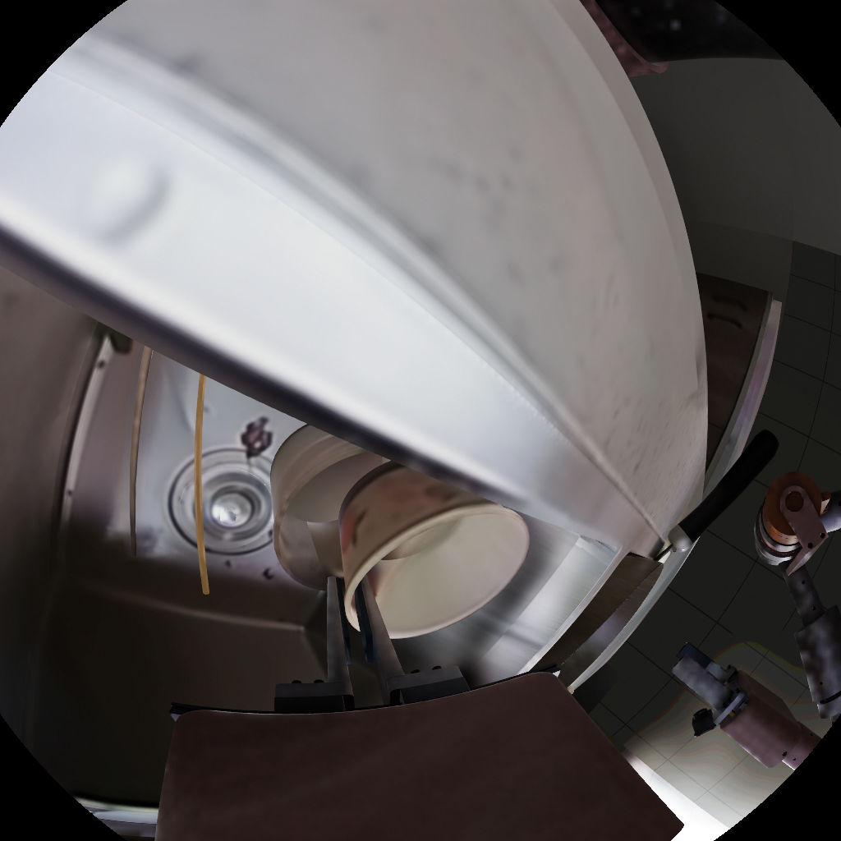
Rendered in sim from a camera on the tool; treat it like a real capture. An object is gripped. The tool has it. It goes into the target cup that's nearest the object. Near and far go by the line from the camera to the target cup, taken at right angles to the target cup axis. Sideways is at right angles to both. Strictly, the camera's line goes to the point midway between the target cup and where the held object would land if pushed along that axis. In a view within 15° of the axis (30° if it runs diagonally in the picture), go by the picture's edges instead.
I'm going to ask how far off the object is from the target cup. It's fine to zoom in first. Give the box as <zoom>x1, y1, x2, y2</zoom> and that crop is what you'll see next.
<zoom>230, 310, 590, 670</zoom>
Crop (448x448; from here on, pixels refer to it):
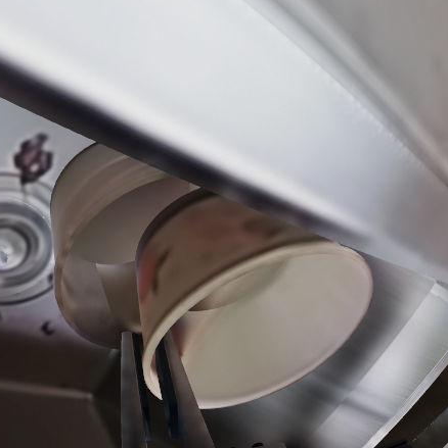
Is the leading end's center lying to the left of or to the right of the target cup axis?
Right
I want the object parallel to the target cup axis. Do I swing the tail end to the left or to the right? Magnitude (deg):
10 deg right
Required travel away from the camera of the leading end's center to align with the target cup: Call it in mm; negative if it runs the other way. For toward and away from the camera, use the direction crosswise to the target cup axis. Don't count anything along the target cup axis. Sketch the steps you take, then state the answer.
Leading end at (217, 250), target cup at (167, 271)
Gap along the axis ≈ 12.6 mm
Pushed straight in, it lands at (206, 237)
Its miss has a component of 4.2 px nearer to the camera
Scale that way ≈ 1.22 px/mm
Offset = 4.2 / 1.22 = 3.4 mm
Answer: +3.4
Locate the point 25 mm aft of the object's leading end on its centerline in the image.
(234, 281)
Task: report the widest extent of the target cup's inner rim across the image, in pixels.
213
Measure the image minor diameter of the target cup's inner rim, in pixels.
151
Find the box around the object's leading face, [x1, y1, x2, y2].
[135, 180, 291, 306]
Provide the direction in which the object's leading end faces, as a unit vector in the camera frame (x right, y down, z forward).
[-0.38, -0.46, 0.80]
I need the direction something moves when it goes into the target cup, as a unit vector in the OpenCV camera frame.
[-0.52, -0.38, 0.77]
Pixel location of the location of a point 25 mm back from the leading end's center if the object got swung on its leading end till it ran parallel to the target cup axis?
(241, 277)
